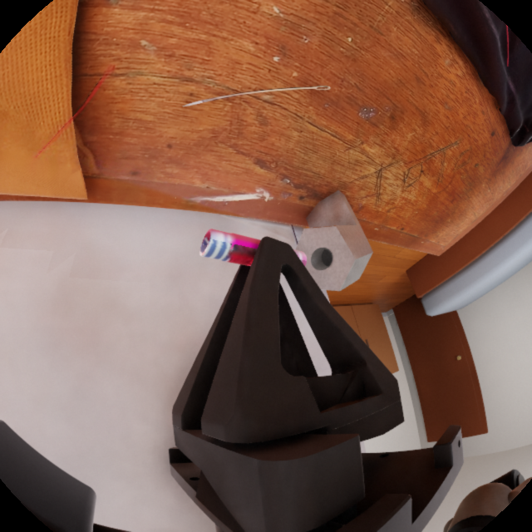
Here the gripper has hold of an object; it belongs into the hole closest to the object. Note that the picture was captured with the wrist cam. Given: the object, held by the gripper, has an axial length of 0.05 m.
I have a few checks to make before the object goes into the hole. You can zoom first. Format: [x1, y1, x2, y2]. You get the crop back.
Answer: [200, 220, 360, 380]
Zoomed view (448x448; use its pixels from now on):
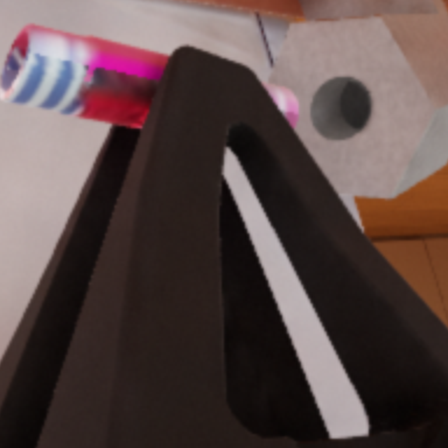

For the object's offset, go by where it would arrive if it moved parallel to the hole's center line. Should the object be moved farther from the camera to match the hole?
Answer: Yes
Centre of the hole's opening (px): (340, 108)

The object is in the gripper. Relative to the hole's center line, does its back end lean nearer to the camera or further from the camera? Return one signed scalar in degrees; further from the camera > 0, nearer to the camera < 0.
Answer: 11

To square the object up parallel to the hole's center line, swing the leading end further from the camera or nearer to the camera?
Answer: Further
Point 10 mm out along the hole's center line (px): (317, 114)
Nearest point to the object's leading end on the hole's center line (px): (264, 129)
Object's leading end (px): (276, 118)

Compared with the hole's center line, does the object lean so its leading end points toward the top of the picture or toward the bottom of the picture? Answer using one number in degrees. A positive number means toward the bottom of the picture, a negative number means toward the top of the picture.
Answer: 20

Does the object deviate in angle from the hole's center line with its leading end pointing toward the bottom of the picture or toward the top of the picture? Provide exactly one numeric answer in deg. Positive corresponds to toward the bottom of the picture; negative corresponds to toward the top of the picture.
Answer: 20
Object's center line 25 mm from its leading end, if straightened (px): (185, 142)
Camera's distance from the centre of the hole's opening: 14.7 cm
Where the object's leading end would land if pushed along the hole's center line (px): (350, 99)
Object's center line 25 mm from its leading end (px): (160, 93)
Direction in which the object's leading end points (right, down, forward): [0.82, 0.16, 0.55]
